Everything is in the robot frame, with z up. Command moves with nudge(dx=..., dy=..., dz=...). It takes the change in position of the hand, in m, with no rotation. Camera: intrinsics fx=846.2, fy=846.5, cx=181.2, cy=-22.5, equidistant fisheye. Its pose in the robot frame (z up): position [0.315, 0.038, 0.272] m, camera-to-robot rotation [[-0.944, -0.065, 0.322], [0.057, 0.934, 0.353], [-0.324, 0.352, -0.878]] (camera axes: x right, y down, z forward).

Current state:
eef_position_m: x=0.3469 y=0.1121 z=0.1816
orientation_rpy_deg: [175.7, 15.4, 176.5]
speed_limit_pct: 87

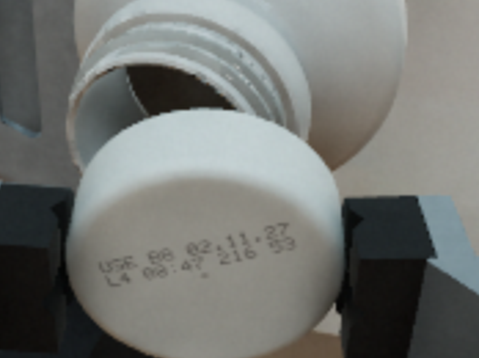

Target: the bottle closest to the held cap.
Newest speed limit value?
87%

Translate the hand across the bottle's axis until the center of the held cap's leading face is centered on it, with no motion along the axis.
nudge(dx=0.0100, dy=-0.0049, dz=0.0000)
